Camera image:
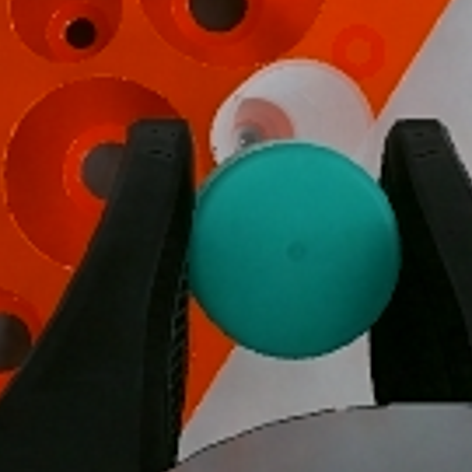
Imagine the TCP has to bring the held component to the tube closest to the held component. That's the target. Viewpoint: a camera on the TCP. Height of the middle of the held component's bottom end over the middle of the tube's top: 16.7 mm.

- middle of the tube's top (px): [300, 133]
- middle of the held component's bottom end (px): [287, 245]
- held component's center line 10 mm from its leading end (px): [294, 251]
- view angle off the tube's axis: 5.5 deg
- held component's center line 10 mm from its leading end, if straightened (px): [296, 251]
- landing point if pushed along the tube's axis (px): [274, 236]

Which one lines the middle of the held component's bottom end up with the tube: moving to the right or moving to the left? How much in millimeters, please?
right, 3.0 mm

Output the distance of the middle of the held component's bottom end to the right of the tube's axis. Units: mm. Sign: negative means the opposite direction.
-3.0

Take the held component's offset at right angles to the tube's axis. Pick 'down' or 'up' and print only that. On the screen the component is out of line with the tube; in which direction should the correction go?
up
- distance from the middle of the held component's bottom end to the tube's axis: 11.7 mm
